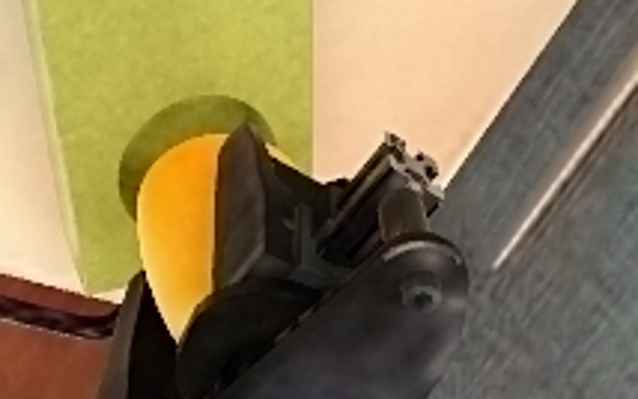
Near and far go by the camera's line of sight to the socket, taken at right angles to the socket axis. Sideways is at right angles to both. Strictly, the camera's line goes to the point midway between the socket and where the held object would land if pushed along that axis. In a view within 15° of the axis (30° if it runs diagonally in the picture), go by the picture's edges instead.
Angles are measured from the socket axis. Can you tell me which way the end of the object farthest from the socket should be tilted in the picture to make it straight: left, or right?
Right

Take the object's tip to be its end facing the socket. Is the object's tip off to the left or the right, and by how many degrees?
The right, 17°
